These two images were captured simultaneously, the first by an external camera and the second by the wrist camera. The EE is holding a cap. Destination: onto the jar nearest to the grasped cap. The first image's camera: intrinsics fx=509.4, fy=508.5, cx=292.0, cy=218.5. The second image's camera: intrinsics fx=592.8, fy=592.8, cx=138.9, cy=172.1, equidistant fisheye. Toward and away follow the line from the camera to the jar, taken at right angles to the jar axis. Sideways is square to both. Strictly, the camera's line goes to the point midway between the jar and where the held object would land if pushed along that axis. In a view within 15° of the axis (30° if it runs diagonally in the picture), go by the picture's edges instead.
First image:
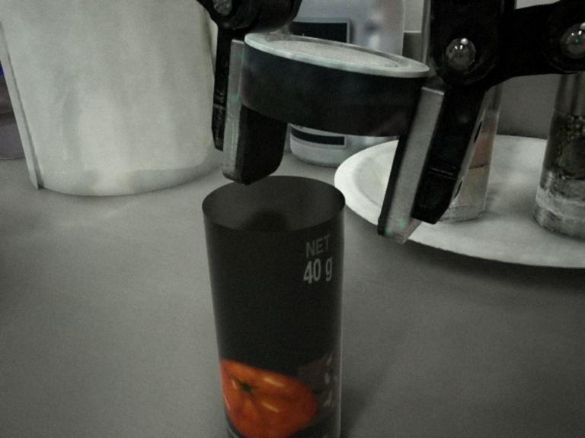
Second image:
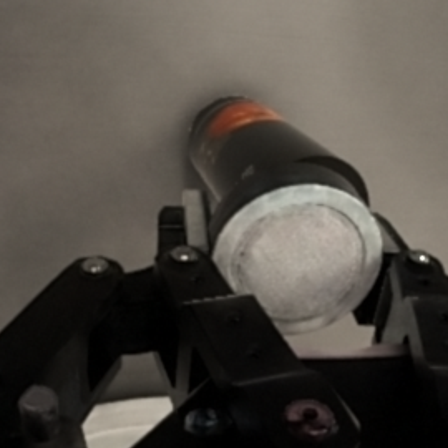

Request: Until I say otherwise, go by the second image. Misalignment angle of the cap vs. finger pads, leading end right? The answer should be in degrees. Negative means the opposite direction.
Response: 0
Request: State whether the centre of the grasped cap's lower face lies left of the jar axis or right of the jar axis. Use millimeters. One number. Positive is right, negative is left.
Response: -8.3
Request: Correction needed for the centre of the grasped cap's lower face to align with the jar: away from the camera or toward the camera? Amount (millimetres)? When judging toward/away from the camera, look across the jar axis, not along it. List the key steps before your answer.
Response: The second image: leading end at (288, 239), jar at (311, 219)
The first image: leading end at (326, 108), jar at (273, 200)
Let g be the gap along the axis, d the offset away from the second image's camera, and s the offset to the right in the second image
s ≈ -8.3 mm
In the second image it looks -0.6 mm out along the axis: 0.55 g + 0.83 d + 0.03 s = -0.6
In the first image it looks 20.3 mm out along the axis: 0.92 g + 0.38 d - 0.09 s = 20.3
Solving: g = 29.5 mm, d = -20.0 mm
Answer: Away, 20.0 mm
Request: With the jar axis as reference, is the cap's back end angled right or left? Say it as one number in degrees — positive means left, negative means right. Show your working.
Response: Leading end at (288, 239)
10 mm back along its center line: (296, 260)
If it were straight, that would be at (303, 257)
The difference has a component of 7.5 px left
At about 4.35 px/mm, that's 7.5 / 4.35 = 1.7 mm
Its back end leans asin(1.7 / 10) = 10° that way, so its leading end points right
Answer: +10
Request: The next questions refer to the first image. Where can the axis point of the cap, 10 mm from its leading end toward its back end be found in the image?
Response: (334, 63)
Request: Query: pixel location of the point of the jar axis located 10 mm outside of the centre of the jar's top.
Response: (272, 166)
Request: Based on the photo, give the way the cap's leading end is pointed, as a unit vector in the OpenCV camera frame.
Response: [-0.16, 0.89, 0.42]
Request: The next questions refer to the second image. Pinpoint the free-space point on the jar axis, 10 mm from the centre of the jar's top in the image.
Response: (324, 232)
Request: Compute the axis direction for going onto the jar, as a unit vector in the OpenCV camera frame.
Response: [-0.13, -0.32, 0.94]
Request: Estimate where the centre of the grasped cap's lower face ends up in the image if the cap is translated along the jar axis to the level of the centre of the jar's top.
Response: (252, 196)
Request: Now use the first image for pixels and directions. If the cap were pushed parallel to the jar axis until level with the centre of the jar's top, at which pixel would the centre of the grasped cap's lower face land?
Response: (325, 224)
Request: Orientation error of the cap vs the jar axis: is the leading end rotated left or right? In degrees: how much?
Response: Left, 10°
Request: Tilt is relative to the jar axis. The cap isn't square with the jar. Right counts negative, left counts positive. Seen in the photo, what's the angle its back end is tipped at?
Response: -10°
